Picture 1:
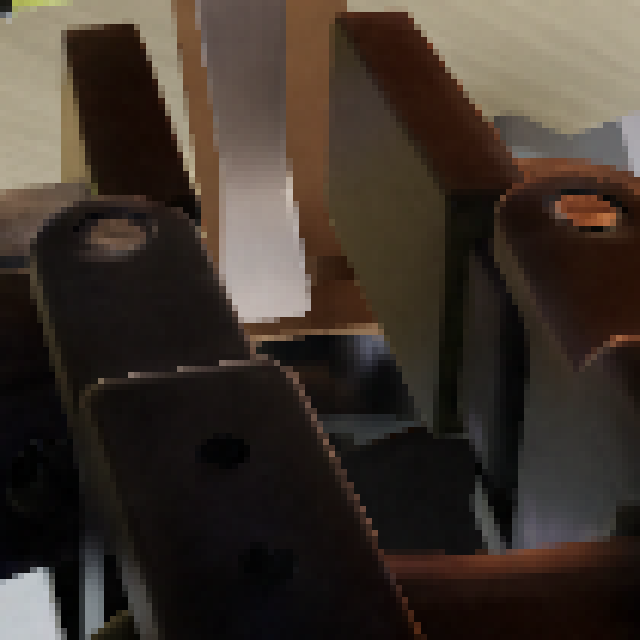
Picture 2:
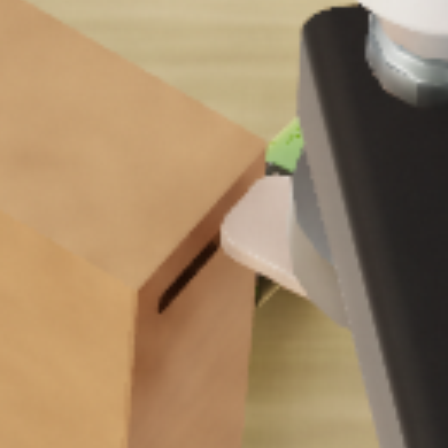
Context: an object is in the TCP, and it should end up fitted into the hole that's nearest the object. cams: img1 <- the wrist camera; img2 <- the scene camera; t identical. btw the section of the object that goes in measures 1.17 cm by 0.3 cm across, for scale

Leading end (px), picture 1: (265, 310)
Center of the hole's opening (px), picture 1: (315, 270)
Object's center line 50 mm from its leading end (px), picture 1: (254, 184)
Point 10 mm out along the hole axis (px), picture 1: (316, 247)
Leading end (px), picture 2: (239, 205)
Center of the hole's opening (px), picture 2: (190, 271)
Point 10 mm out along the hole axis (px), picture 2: (264, 315)
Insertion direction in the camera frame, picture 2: [-0.81, -0.49, 0.32]
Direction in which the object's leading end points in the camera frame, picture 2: [-0.81, -0.49, 0.32]
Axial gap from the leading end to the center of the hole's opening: 1 mm
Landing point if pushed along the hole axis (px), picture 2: (231, 200)
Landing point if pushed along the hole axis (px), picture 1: (265, 312)
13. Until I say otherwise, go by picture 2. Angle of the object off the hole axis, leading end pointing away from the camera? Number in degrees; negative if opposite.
0.1
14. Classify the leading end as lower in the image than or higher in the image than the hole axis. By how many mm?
Higher, 9 mm
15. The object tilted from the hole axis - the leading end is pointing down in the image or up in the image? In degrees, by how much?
Down, 0.3 deg
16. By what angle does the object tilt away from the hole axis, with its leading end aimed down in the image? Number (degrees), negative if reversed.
0.3
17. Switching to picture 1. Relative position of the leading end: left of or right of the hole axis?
Left
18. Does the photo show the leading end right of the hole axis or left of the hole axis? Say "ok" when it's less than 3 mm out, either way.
Left
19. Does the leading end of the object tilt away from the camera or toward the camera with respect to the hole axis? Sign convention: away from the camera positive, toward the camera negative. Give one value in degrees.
0.3
